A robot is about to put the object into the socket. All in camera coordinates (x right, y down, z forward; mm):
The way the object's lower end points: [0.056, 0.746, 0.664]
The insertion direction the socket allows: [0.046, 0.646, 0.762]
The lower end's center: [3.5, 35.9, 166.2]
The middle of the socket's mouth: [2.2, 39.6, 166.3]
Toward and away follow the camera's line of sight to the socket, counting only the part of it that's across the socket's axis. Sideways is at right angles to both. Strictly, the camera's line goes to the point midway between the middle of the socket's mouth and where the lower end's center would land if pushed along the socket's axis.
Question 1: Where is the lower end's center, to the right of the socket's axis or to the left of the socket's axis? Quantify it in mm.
right, 2 mm

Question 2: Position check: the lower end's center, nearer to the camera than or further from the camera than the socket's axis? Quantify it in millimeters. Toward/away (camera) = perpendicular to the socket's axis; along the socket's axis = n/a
further, 3 mm

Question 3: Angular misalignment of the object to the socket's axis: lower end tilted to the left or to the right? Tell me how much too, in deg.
0°

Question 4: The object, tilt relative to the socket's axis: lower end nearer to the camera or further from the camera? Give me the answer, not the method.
nearer
